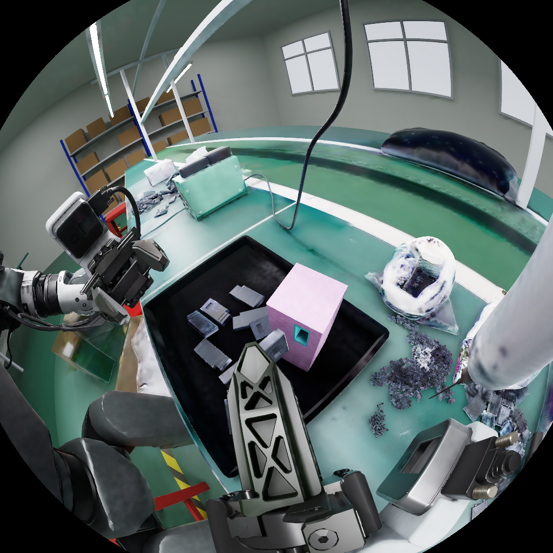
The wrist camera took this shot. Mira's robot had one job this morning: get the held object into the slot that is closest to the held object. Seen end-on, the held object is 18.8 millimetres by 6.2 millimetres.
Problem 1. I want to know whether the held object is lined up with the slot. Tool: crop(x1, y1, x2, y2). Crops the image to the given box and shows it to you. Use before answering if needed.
crop(200, 300, 340, 440)
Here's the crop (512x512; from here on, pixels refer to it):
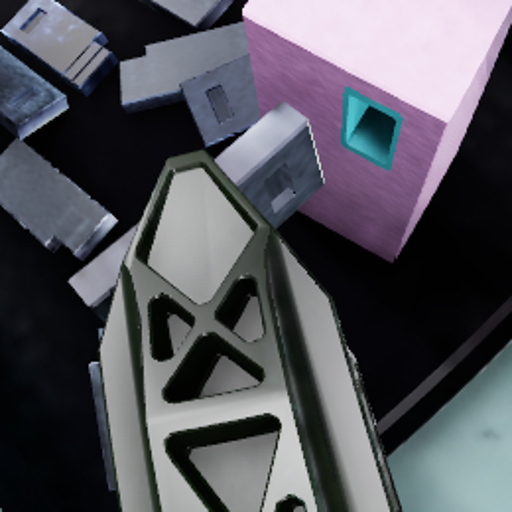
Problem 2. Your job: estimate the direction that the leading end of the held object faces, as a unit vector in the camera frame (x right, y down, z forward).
[0.72, -0.54, 0.45]
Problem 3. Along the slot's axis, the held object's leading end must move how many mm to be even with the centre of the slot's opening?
7.4 mm
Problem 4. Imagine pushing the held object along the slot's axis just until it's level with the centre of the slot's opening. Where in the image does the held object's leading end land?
[329, 107]
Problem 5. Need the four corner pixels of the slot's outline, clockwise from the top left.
[349, 94], [396, 119], [386, 165], [345, 143]
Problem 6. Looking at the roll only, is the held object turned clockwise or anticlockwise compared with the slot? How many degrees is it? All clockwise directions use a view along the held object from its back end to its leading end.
Anticlockwise, 13.8°
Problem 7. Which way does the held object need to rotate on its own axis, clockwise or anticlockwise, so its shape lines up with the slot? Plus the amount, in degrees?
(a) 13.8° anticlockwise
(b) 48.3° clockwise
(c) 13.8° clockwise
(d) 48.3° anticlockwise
c
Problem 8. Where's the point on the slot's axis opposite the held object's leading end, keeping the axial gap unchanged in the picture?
[345, 169]
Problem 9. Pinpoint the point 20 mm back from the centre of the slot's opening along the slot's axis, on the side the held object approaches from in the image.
[303, 235]
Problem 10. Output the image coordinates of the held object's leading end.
[305, 143]
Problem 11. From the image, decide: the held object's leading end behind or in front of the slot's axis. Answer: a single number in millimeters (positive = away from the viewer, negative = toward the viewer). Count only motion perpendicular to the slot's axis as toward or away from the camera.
-0.1
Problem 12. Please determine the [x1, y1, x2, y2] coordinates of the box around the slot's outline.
[345, 94, 396, 165]
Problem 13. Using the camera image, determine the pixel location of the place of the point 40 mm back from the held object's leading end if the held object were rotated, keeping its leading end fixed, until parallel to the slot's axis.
[159, 354]
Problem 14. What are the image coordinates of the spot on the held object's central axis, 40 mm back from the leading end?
[110, 311]
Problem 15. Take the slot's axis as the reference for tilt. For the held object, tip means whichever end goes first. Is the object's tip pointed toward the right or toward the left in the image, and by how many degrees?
Toward the right, 13.5°
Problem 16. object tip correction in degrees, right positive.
-13.5
